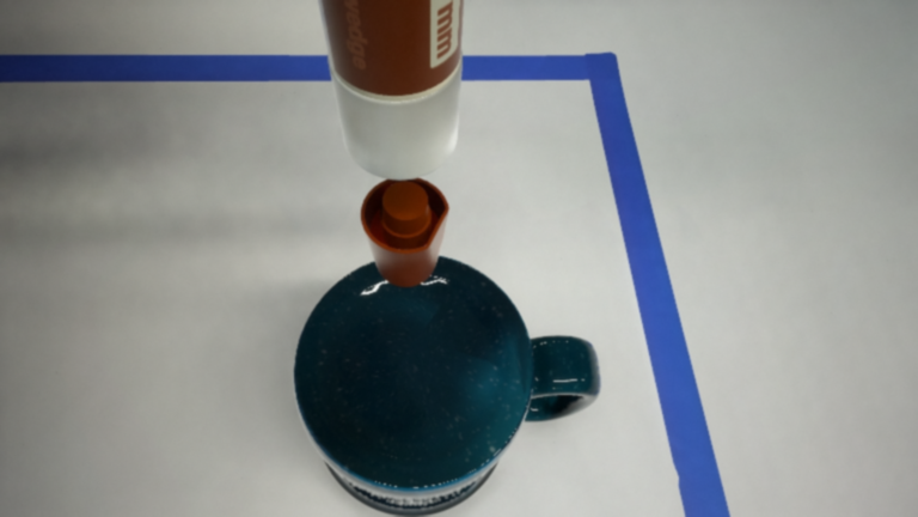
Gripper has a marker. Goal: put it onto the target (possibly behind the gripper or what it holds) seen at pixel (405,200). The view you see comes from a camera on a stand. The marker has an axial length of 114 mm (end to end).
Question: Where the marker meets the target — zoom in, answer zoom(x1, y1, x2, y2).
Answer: zoom(230, 0, 580, 350)
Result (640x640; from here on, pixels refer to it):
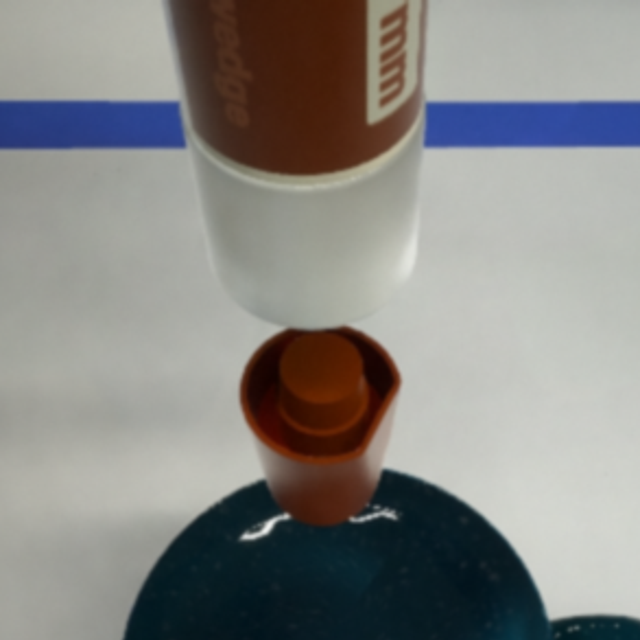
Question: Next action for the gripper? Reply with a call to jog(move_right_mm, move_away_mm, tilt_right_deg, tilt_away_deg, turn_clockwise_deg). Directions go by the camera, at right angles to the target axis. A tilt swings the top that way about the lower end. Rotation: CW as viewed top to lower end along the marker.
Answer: jog(0.6, 4.0, 2, -3, 0)
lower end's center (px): (313,247)
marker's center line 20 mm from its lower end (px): (300,55)
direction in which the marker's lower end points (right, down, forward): [-0.05, 0.48, 0.88]
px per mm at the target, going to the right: 9.1
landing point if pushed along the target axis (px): (315,398)
